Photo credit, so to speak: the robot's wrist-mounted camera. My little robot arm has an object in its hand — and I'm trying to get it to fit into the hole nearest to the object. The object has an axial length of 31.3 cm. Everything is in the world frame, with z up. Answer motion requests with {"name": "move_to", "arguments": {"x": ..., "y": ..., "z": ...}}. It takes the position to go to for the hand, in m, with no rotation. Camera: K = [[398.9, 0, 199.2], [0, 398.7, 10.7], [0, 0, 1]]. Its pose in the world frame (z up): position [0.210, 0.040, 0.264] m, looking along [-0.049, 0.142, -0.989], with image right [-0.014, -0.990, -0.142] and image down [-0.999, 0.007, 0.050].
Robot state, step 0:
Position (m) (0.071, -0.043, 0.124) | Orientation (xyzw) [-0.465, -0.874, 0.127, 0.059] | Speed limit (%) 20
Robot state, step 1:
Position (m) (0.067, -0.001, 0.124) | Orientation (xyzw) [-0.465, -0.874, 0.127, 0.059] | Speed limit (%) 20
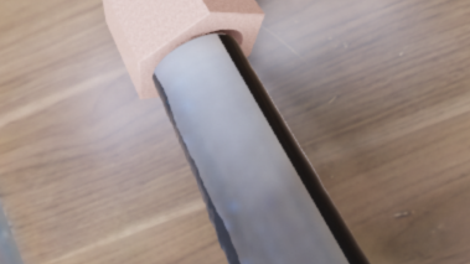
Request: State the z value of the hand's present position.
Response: 0.124 m

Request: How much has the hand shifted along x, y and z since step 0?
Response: (-0.004, 0.042, 0.000)
